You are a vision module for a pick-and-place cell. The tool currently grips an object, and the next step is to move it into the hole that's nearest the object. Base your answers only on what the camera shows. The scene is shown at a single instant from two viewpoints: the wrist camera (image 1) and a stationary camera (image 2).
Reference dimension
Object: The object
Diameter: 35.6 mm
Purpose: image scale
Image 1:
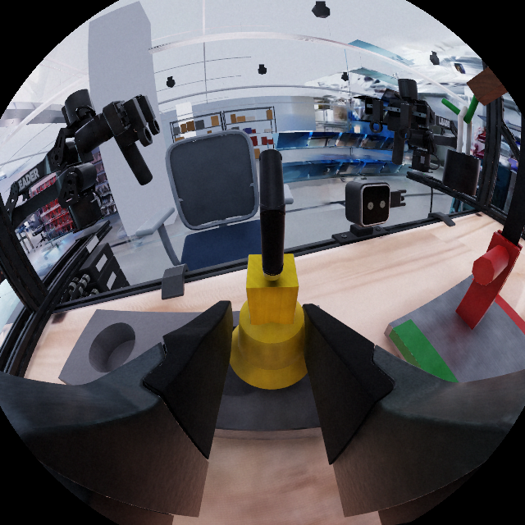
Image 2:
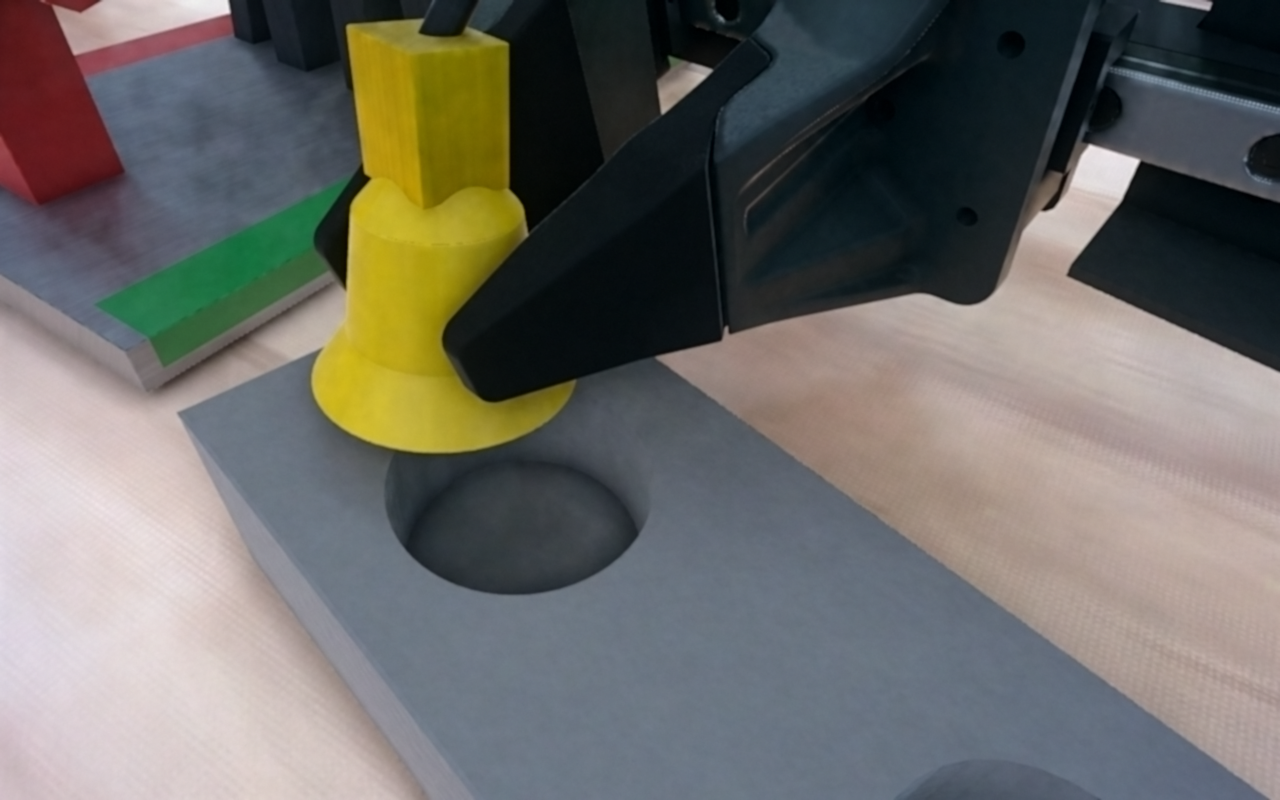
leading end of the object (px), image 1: (271, 347)
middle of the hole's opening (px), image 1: (236, 357)
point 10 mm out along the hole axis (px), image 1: (231, 346)
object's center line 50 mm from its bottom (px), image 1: (271, 245)
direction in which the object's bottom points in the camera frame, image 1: [0.03, 0.76, 0.65]
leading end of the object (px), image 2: (449, 367)
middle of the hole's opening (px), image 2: (522, 476)
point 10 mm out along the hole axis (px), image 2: (521, 427)
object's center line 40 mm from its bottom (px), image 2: (430, 64)
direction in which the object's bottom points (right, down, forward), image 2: [-0.11, 0.78, 0.61]
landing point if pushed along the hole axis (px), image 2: (454, 410)
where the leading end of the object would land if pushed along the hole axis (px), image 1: (273, 357)
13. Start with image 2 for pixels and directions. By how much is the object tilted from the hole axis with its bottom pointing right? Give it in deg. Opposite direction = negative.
-2
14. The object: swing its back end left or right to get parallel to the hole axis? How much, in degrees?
left, 2°
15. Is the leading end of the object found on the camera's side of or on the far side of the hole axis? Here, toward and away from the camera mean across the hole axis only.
far side
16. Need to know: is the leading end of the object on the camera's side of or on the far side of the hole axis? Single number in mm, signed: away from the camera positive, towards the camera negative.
13.6
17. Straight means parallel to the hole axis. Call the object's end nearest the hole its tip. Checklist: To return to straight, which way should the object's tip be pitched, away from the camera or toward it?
The tip should be pitched 7° away from the camera.
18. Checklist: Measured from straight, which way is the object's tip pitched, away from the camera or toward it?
The tip is pitched 7° toward the camera.
